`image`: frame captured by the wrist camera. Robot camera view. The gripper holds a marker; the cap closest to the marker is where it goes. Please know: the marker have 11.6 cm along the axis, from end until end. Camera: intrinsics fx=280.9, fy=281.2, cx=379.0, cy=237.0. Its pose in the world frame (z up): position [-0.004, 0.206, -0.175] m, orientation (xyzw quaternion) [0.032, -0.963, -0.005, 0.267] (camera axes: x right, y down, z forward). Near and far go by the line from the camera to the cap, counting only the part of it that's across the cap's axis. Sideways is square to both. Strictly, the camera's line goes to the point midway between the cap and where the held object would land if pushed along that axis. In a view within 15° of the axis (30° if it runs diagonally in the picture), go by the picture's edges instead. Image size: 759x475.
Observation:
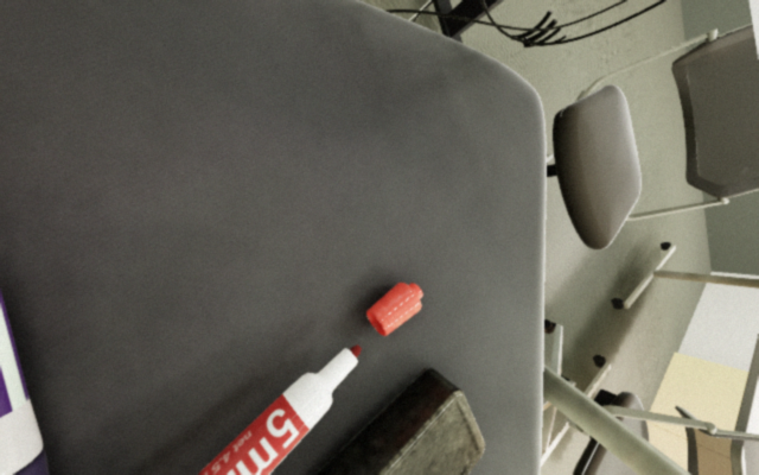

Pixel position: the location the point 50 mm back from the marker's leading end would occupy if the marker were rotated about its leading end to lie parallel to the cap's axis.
(256, 433)
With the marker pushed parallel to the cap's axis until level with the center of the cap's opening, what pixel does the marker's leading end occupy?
(383, 327)
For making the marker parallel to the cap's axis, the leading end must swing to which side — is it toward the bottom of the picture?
yes
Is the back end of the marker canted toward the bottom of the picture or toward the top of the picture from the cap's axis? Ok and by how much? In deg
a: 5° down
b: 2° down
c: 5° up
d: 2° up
a
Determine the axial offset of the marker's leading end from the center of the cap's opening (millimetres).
14.4 mm
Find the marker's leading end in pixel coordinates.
(359, 346)
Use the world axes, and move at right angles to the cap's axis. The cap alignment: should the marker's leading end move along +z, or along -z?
-z
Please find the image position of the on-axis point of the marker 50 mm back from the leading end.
(262, 445)
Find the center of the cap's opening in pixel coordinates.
(375, 323)
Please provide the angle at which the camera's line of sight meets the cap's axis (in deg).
75°
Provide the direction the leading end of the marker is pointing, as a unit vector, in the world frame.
[-0.81, -0.58, -0.09]
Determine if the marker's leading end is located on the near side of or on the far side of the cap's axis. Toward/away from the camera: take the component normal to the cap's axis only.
near side
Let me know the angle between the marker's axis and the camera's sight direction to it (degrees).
77°
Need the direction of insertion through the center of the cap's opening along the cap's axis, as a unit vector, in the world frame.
[-0.84, -0.54, 0.00]
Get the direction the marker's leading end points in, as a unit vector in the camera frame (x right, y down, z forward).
[0.68, -0.54, 0.50]
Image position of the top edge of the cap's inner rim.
(367, 312)
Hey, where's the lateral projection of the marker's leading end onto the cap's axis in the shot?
(353, 342)
